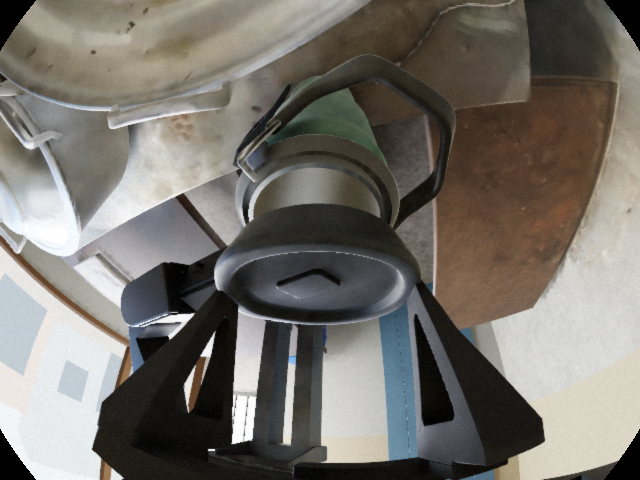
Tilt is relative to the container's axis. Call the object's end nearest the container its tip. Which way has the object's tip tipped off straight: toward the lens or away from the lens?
Toward the lens, by 8.6°.

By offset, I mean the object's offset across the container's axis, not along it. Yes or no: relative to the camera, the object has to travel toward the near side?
Yes
